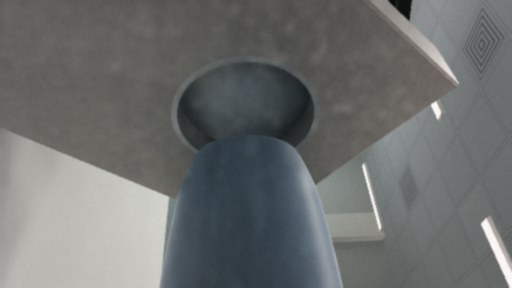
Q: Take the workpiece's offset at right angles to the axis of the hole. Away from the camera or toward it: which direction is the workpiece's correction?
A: Toward the camera.
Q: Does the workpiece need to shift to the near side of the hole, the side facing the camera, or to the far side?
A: near
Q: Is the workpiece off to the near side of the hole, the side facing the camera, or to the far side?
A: far
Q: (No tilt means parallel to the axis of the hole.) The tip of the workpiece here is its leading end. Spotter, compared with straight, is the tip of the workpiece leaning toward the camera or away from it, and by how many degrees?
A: Toward the camera, 15°
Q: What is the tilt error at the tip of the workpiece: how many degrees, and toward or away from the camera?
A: 15° toward the camera
